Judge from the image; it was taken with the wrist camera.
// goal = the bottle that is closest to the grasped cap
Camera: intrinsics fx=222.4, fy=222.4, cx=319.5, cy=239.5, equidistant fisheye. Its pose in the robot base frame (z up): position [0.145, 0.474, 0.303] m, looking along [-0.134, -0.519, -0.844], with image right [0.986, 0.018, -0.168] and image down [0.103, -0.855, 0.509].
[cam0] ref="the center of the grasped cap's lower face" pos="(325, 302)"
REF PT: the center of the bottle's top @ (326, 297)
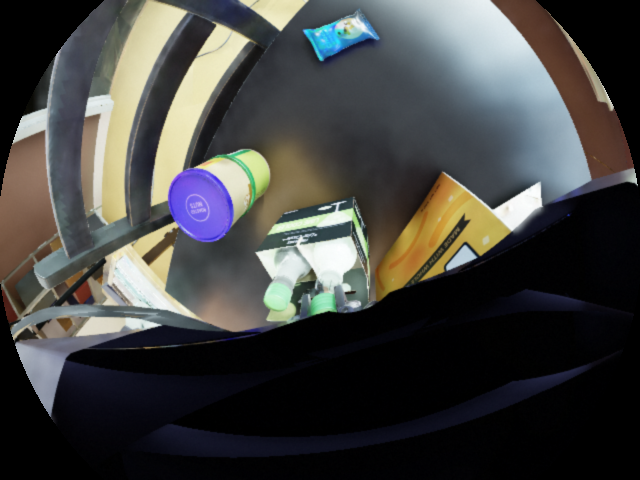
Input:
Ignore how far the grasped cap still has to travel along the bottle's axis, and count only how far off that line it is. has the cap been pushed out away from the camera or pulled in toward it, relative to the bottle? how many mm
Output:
pushed out away from the camera, 2.7 mm

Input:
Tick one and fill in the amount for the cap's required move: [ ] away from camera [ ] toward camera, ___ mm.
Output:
Toward camera, 2.7 mm

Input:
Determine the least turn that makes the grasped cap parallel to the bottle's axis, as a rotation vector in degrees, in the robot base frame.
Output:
[0, -12, 0]

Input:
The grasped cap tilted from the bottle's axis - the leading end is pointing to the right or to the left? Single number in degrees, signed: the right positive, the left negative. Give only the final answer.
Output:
-12

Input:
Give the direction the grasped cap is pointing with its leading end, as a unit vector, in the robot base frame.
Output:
[-0.21, 0.00, -0.98]

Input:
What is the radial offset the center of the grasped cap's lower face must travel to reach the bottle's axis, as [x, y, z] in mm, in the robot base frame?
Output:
[0.3, 2.7, 0.0]

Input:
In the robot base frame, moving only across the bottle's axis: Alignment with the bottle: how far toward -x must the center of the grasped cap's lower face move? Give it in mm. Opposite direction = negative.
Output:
-0.3

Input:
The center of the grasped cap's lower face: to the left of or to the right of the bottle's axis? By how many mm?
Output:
0.0 mm

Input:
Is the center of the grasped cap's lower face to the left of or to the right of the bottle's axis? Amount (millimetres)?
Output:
0.0 mm
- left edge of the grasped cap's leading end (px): (310, 301)
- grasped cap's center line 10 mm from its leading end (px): (326, 310)
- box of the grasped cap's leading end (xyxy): [310, 292, 340, 311]
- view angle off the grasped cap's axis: 47 degrees
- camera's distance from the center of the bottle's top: 19.8 cm
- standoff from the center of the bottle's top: 3.0 mm
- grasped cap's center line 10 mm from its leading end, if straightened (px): (323, 310)
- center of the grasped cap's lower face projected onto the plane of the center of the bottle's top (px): (325, 299)
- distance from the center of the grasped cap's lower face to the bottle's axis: 2.7 mm
